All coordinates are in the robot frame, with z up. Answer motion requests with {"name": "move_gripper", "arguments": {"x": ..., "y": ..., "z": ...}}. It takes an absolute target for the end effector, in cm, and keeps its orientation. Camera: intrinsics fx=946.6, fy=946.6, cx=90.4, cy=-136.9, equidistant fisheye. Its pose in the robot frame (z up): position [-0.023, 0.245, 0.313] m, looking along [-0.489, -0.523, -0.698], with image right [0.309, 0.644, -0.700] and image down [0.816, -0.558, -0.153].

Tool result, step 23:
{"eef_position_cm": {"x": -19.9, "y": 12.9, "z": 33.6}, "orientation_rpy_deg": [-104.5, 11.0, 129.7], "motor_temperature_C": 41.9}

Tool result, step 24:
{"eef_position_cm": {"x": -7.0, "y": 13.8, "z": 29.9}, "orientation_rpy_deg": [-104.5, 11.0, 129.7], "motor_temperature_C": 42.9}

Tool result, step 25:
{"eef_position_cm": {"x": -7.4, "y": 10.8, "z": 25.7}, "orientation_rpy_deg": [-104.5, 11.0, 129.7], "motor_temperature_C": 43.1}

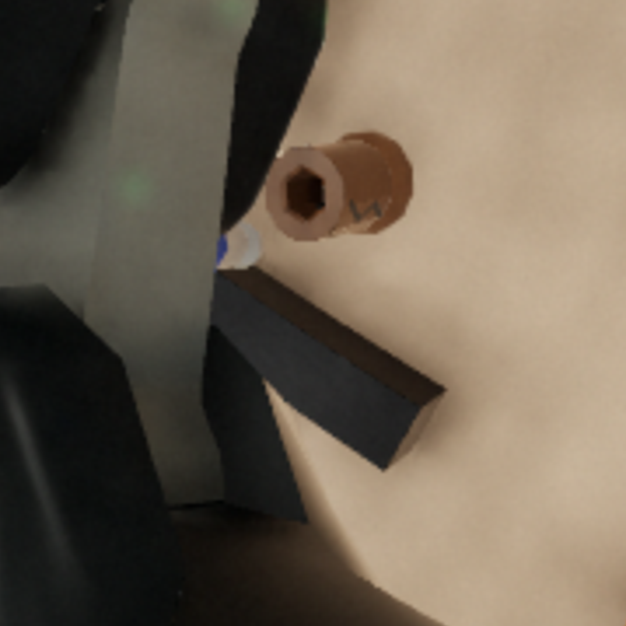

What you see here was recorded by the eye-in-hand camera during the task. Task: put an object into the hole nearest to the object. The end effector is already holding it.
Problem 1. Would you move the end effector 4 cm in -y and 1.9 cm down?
{"name": "move_gripper", "arguments": {"x": -7.4, "y": 6.8, "z": 23.8}}
